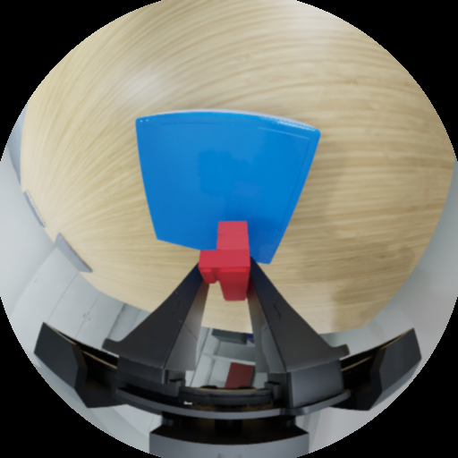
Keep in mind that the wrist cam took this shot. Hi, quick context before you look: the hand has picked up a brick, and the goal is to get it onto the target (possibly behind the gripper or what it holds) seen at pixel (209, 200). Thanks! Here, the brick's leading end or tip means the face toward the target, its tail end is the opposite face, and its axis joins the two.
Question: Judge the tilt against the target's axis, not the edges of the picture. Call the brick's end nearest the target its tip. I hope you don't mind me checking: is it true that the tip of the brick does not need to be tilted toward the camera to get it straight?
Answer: Yes
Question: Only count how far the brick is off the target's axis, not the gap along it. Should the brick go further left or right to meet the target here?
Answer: left
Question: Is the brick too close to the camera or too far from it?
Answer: Too far
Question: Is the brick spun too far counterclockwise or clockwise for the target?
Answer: Counterclockwise
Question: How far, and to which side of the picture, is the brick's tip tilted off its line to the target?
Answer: 14° to the left
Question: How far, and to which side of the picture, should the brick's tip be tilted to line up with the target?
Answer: 14° to the right
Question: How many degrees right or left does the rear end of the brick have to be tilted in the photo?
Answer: 14° left.
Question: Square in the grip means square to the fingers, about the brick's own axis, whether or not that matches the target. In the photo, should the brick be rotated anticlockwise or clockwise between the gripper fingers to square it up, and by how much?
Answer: It should be rotated 4° clockwise between the fingers.
